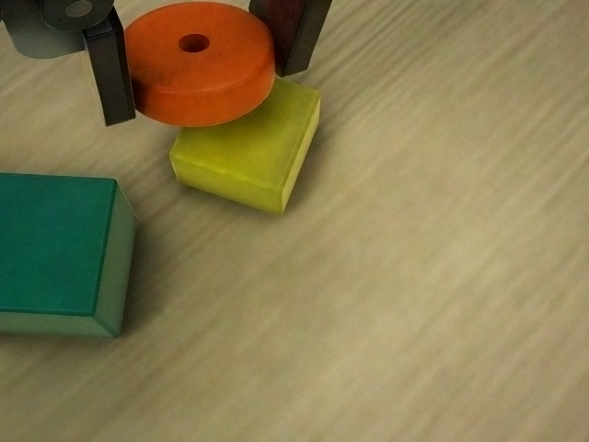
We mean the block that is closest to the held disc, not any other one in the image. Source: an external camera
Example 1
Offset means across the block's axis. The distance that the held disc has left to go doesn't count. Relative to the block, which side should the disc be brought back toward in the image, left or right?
Right

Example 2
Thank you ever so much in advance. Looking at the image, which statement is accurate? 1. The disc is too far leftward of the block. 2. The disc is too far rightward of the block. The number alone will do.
1

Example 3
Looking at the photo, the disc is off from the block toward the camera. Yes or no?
No

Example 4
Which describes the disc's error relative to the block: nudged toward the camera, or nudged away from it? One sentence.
It's nudged away from the camera.

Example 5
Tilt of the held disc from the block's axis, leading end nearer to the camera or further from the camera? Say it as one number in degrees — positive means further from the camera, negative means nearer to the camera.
-19

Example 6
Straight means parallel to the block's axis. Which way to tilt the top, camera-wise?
Toward the camera.
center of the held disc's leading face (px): (198, 78)
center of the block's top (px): (246, 121)
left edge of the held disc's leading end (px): (121, 86)
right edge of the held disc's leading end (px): (274, 71)
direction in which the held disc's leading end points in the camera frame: [-0.01, 0.65, 0.76]
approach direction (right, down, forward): [-0.01, 0.37, 0.93]
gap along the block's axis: 12.4 mm
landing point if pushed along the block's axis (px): (204, 105)
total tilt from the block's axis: 19 deg
